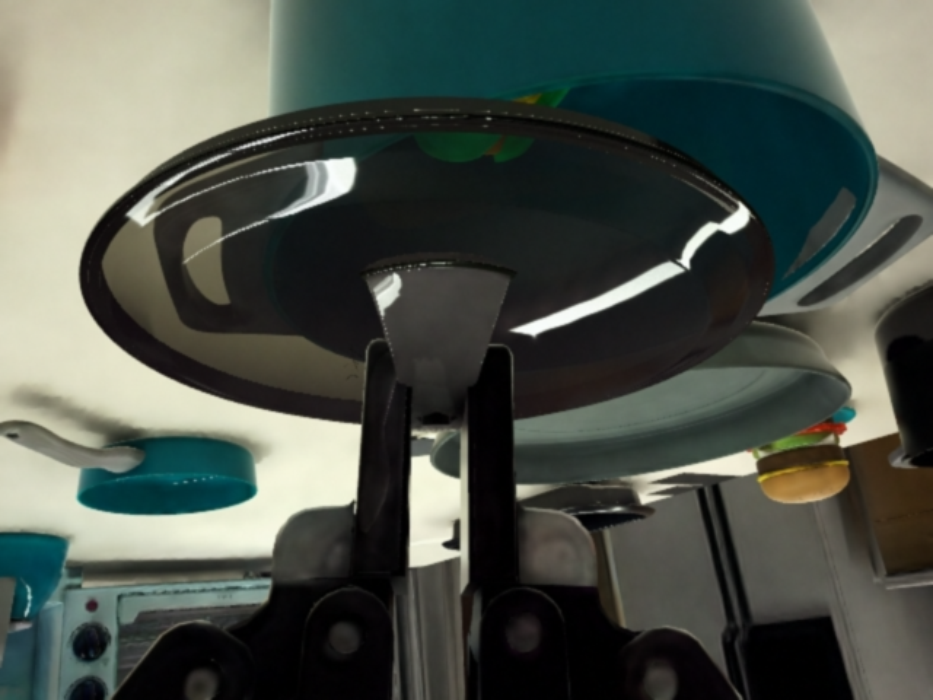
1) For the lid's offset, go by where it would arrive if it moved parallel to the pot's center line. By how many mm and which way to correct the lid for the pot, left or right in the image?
24.4 mm right
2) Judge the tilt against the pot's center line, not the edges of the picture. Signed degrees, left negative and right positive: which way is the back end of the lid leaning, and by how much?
-4.4°
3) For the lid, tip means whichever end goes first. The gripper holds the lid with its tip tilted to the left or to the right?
The tip is tilted to the right.
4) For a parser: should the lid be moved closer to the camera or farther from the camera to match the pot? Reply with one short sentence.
It should be moved farther from the camera.
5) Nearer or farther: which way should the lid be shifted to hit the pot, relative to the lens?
Farther
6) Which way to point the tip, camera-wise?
Toward the camera.
